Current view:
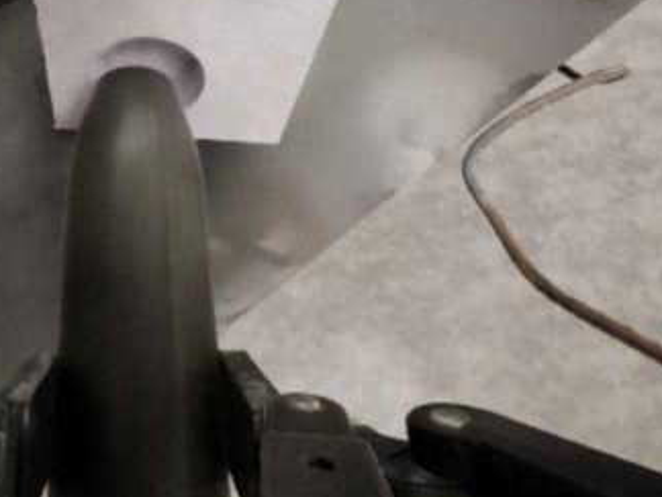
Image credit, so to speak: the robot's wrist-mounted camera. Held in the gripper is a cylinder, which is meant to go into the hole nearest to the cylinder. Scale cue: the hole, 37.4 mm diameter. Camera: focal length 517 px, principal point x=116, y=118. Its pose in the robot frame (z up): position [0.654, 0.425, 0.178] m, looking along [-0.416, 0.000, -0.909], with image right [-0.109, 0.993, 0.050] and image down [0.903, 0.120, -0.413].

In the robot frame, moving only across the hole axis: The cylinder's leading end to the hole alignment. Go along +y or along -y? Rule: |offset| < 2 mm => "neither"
+y
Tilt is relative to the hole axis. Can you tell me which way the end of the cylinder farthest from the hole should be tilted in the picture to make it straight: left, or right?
Left
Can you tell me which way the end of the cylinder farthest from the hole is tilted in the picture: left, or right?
Right
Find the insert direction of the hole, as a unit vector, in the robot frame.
[-0.97, 0.00, -0.23]
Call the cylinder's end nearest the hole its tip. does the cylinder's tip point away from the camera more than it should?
no
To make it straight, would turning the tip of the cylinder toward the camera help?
No
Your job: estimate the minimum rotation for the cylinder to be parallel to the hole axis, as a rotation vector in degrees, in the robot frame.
[1, -8, -5]
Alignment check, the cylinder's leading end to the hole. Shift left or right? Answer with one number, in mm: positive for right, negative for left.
4.0
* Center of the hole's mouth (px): x=146, y=80
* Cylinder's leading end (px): x=133, y=86
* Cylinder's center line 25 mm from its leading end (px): x=134, y=158
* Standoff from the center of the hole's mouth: 2.4 mm
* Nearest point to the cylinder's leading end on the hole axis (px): x=146, y=86
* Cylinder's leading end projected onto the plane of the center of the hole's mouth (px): x=134, y=80
